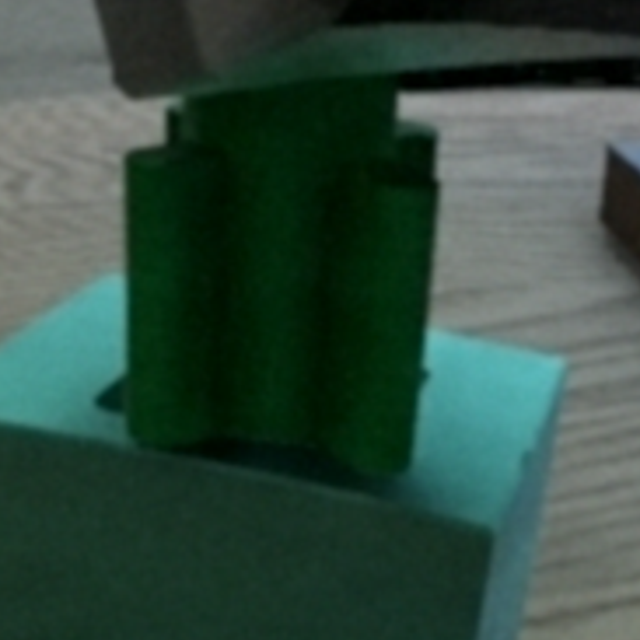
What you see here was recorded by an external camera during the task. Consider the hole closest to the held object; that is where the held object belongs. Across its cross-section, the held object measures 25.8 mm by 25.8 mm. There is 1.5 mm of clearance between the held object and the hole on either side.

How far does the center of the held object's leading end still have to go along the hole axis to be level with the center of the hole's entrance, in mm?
2.2 mm

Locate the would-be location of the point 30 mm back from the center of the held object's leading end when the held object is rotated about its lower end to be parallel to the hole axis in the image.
[293, 91]

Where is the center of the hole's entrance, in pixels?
[269, 383]

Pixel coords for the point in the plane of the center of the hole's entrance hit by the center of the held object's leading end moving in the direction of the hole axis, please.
[278, 423]

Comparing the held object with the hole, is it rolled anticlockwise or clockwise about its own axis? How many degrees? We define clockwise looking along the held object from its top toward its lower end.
anticlockwise, 12°

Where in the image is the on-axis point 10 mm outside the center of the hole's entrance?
[274, 291]

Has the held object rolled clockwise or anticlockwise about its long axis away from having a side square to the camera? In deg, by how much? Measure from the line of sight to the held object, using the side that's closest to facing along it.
clockwise, 5°

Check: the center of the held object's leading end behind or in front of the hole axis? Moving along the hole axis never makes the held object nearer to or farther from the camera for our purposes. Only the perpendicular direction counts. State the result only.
in front

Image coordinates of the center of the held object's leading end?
[280, 402]

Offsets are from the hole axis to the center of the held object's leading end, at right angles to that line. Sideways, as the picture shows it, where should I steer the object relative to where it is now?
Further left

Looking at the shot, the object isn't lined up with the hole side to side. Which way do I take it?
Left
